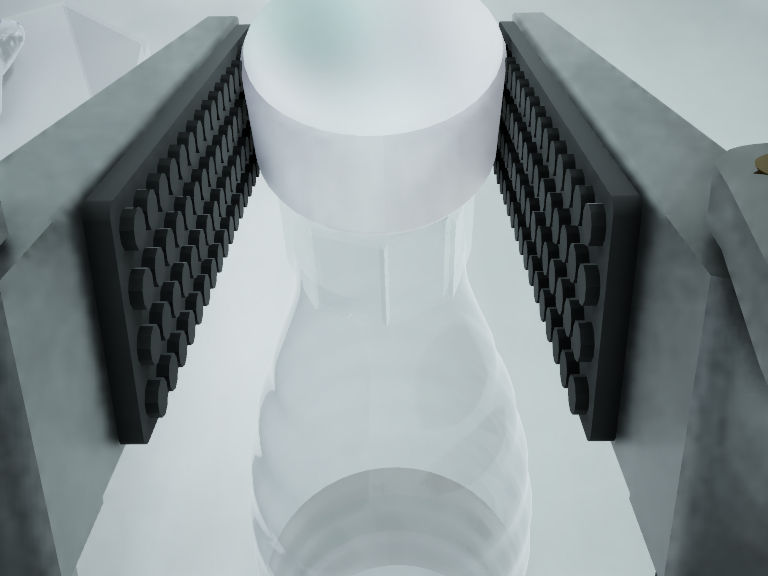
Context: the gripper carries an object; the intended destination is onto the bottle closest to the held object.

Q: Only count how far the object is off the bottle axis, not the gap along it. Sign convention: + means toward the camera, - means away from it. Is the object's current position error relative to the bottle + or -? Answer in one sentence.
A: The error is -.

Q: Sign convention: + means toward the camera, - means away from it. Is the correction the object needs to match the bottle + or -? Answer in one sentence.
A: The correction is +.

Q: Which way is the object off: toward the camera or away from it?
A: Away from the camera, 2.7 mm.

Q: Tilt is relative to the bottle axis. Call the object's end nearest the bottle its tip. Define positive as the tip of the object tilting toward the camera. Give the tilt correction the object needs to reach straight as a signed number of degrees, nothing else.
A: 7.0

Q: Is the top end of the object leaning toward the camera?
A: Yes

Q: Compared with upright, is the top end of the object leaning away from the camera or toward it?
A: toward
